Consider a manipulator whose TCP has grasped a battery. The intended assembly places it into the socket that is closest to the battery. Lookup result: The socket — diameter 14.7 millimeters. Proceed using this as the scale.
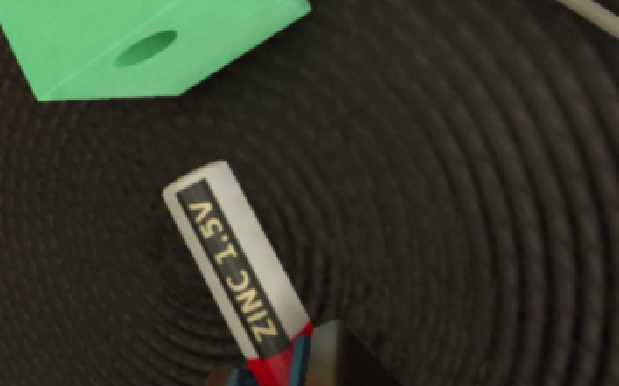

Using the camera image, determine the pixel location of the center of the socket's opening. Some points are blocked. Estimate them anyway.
(145, 49)
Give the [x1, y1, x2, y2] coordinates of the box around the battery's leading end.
[159, 156, 224, 190]
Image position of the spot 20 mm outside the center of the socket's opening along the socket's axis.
(189, 134)
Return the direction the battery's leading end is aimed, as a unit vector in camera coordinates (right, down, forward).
[-0.45, -0.88, 0.14]
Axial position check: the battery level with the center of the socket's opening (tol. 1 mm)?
No
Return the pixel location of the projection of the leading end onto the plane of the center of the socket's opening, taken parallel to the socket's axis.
(127, 49)
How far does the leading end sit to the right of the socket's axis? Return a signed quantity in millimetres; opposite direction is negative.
-3.2
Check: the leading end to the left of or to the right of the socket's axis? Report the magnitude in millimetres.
3.2 mm left
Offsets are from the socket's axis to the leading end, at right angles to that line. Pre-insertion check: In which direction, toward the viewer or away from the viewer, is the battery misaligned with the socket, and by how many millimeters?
Toward the viewer, 6.2 mm
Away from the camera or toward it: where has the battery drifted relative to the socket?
Toward it
